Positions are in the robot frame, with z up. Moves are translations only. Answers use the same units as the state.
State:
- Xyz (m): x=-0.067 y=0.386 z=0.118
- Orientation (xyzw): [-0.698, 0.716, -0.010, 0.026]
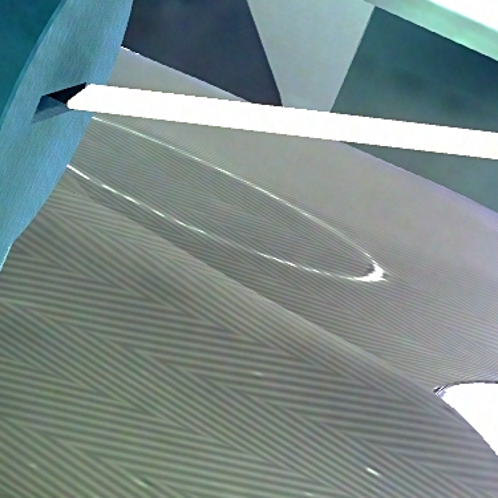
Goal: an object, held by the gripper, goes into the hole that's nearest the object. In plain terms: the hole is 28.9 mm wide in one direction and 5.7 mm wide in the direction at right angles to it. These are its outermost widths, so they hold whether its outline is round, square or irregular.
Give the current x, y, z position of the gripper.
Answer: x=-0.067 y=0.386 z=0.118
